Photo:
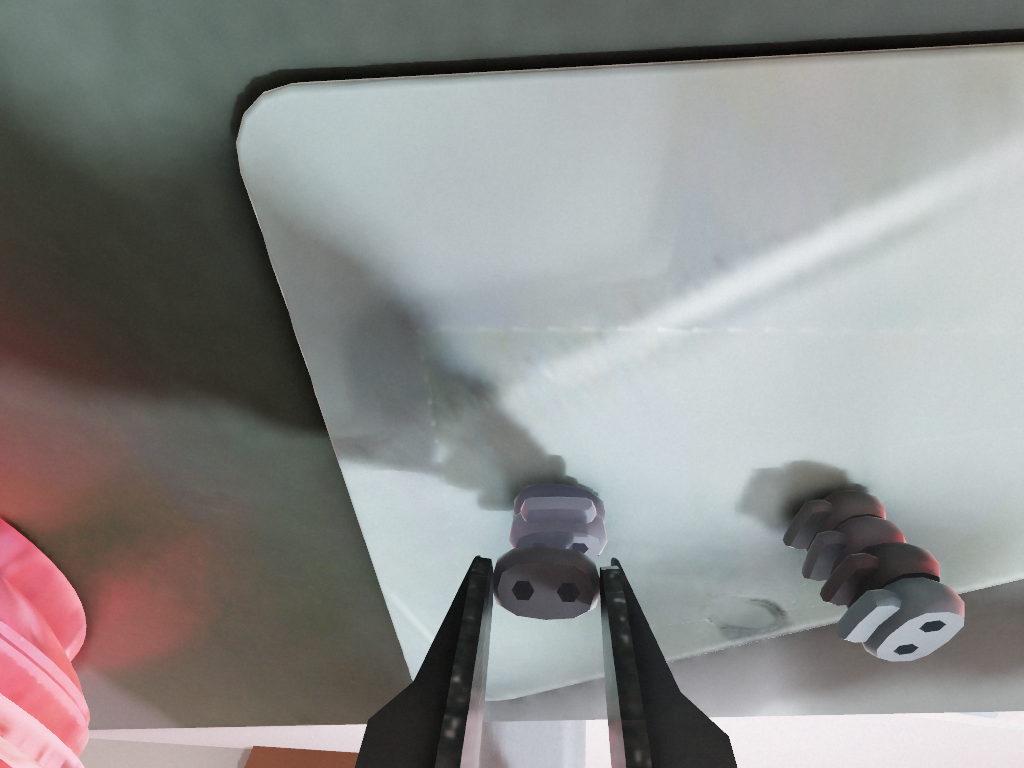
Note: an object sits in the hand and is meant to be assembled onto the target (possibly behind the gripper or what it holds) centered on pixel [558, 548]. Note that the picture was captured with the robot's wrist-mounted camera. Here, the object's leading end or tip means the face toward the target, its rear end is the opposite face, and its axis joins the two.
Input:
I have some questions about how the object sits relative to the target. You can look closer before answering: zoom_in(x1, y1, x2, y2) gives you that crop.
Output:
zoom_in(430, 490, 650, 710)
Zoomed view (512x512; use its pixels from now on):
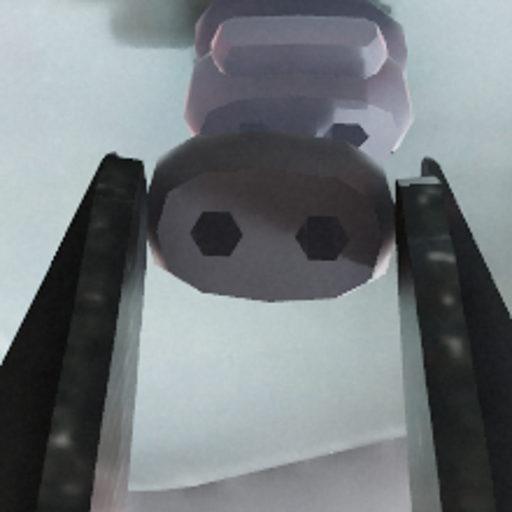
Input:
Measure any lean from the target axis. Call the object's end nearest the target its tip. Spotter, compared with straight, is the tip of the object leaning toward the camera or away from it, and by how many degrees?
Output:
Away from the camera, 28°
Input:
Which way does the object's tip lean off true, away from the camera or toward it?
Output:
Away
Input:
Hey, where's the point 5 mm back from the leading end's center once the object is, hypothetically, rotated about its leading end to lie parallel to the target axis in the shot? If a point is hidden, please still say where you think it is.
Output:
[270, 244]
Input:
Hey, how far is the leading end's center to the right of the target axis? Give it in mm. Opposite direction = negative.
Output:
-3
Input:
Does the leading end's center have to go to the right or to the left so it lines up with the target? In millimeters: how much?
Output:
3 mm right
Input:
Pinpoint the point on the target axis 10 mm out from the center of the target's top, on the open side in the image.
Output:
[304, 232]
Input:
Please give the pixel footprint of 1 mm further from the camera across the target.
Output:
6.5
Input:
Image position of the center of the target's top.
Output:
[299, 136]
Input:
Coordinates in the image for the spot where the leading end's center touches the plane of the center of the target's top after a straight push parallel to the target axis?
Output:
[268, 134]
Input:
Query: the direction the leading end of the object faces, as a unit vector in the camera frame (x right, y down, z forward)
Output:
[0.08, -0.11, 0.99]
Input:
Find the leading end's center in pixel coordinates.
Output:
[269, 193]
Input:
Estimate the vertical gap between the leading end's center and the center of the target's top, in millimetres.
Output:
6
